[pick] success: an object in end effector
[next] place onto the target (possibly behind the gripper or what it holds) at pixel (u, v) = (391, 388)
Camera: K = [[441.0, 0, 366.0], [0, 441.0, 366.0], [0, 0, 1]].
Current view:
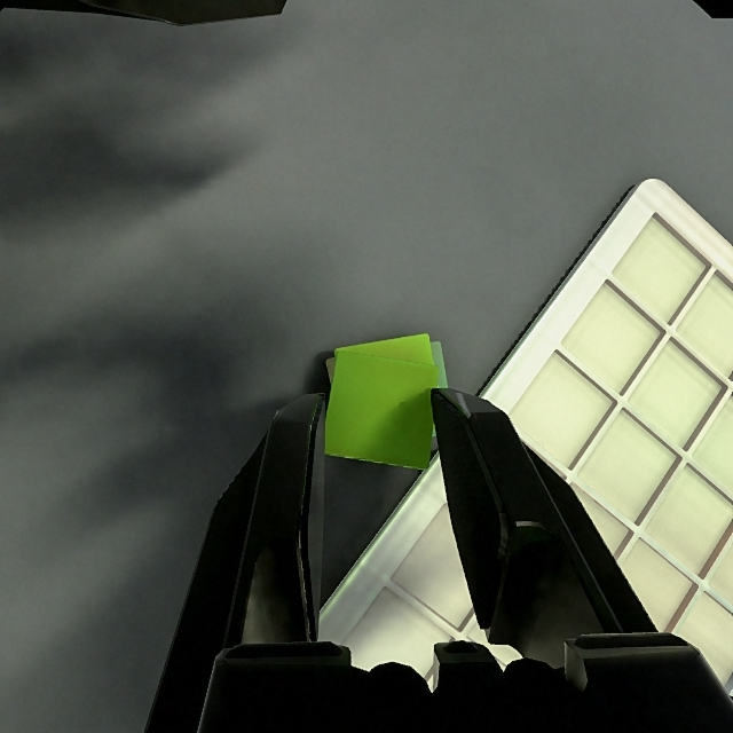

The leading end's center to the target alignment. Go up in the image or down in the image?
up
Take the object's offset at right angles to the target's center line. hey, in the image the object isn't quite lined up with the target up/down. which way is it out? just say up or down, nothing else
down
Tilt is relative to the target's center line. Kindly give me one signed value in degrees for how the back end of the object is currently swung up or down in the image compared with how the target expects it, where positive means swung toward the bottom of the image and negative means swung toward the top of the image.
-16°
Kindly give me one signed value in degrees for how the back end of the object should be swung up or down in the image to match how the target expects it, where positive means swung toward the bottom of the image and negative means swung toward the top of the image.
+16°
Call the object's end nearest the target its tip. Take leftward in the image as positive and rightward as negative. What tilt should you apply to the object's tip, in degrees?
6°
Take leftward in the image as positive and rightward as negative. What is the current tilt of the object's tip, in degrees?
-6°
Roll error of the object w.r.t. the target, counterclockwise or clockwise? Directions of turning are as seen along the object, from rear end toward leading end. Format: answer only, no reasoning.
clockwise
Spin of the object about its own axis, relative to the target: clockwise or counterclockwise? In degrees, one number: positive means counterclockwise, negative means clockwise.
-21
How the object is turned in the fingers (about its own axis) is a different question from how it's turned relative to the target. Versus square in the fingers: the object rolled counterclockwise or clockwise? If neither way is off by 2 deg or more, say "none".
clockwise
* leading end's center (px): (380, 410)
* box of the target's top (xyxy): [333, 332, 446, 447]
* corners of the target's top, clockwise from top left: (333, 348), (428, 332), (446, 427), (351, 447)
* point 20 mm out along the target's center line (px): (409, 389)
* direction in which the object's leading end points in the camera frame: [-0.04, 0.32, 0.95]
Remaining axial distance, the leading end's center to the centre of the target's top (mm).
Hard to tell from nearly end-on: probably 3 to 16 mm. A side view would settle it.
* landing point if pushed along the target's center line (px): (376, 408)
